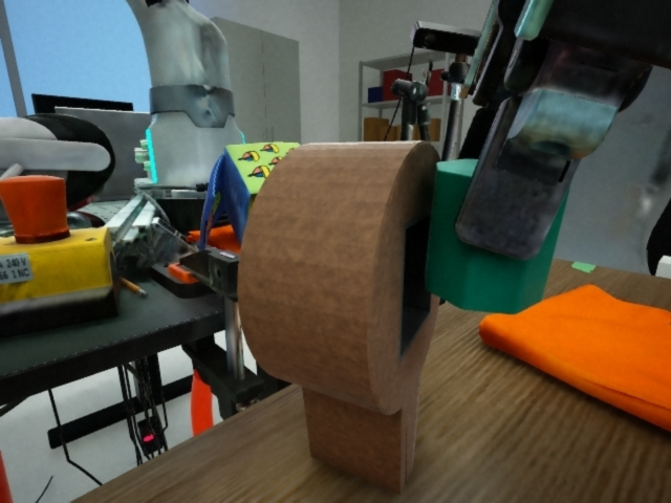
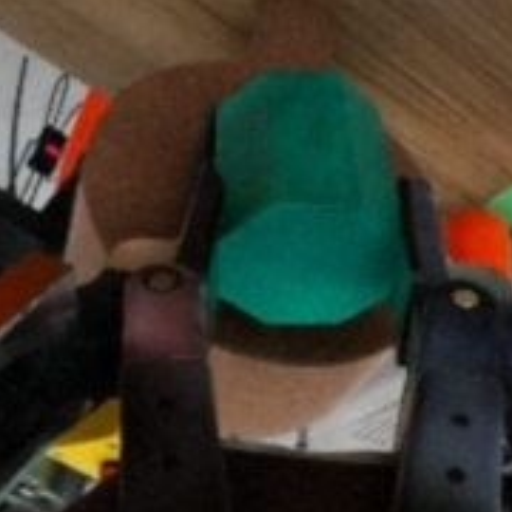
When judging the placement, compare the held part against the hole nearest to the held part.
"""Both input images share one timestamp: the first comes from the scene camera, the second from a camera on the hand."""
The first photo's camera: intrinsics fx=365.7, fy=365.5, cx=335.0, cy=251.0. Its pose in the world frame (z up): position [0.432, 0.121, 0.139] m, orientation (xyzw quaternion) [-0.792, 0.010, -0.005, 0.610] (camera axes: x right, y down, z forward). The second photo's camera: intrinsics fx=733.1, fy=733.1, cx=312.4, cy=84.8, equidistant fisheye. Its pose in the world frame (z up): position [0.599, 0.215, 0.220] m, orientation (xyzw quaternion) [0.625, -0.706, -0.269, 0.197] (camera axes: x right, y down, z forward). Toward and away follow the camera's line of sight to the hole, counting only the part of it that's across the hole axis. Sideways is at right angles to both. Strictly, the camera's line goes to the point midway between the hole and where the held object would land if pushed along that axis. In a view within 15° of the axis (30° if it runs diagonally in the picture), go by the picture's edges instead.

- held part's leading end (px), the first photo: (430, 226)
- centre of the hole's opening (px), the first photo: (419, 277)
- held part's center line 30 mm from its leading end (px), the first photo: (525, 232)
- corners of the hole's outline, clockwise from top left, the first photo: (405, 229), (436, 210), (429, 312), (400, 357)
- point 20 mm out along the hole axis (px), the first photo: (476, 286)
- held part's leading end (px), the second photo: (296, 251)
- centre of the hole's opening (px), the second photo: (276, 190)
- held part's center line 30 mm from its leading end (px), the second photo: (308, 158)
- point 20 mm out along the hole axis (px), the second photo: (304, 138)
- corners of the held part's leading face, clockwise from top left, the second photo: (255, 188), (328, 189), (344, 324), (258, 324)
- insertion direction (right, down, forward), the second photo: [-0.35, 0.71, 0.60]
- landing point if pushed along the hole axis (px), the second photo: (290, 261)
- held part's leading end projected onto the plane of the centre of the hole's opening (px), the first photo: (418, 225)
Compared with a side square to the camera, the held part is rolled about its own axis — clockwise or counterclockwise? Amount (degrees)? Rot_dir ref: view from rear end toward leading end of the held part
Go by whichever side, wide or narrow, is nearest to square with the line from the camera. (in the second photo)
counterclockwise, 9 deg
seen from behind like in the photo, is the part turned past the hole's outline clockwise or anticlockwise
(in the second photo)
anticlockwise
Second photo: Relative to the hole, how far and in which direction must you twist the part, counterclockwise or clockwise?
Twist it 7° clockwise.
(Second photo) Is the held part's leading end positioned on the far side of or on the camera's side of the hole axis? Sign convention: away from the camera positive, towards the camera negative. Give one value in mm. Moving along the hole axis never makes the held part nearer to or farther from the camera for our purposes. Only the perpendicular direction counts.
-18.3
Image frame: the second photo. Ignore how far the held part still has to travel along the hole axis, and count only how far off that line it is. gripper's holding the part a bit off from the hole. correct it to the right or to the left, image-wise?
to the left
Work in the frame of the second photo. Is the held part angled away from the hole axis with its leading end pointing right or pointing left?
right
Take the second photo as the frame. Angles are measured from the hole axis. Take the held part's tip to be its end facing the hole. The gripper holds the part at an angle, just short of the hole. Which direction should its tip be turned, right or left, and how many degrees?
Left, 15 degrees
